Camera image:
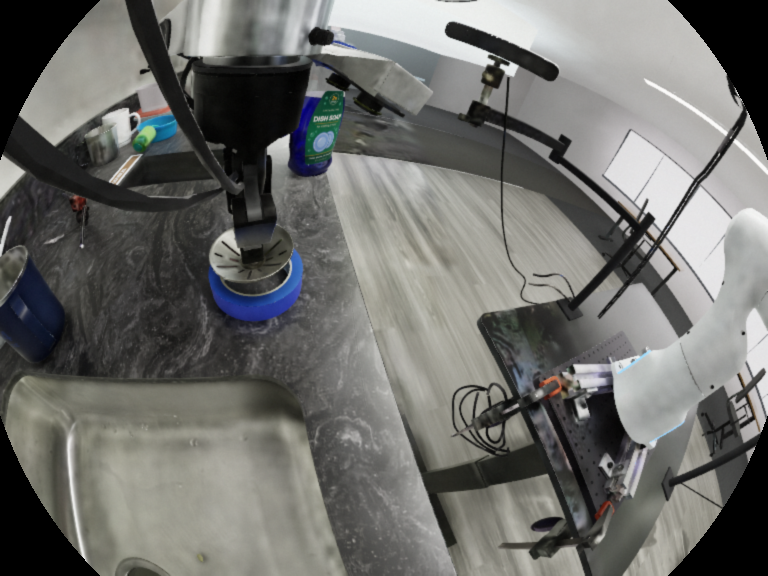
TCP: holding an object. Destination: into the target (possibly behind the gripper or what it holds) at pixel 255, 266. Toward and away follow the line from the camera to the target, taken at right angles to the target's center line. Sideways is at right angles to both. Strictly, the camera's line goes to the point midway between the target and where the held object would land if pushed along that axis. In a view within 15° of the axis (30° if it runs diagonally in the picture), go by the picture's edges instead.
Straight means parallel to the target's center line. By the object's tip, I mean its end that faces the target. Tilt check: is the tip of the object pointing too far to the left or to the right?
right

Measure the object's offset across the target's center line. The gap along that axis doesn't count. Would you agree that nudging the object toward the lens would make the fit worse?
Yes

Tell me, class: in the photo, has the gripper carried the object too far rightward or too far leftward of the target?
It has carried it too far leftward.

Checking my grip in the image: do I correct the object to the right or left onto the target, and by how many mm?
Right, 1.8 mm

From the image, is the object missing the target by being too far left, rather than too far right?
Yes
